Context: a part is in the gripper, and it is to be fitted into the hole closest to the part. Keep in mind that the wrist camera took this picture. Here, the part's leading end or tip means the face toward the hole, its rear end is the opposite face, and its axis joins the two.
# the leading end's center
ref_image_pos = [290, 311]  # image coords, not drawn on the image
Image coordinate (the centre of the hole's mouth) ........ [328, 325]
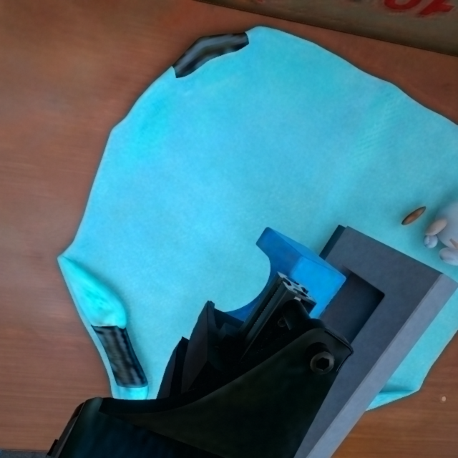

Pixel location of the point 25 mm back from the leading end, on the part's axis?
[252, 297]

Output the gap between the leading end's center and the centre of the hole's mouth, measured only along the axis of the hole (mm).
28.5 mm

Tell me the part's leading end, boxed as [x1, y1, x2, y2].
[244, 247, 348, 382]

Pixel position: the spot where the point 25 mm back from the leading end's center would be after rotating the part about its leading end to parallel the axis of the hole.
[250, 297]

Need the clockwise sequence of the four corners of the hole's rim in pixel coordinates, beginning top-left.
[340, 263], [385, 294], [314, 396], [282, 350]

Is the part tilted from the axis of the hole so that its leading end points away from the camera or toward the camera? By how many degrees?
away, 3 degrees

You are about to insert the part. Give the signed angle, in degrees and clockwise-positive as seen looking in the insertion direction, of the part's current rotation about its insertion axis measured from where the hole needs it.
+2°

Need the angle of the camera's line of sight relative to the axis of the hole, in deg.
39 degrees

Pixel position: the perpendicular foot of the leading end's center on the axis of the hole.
[289, 312]

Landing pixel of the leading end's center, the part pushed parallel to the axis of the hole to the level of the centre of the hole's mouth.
[328, 324]

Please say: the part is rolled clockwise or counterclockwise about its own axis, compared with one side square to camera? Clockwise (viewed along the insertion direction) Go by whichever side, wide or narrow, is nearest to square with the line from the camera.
clockwise
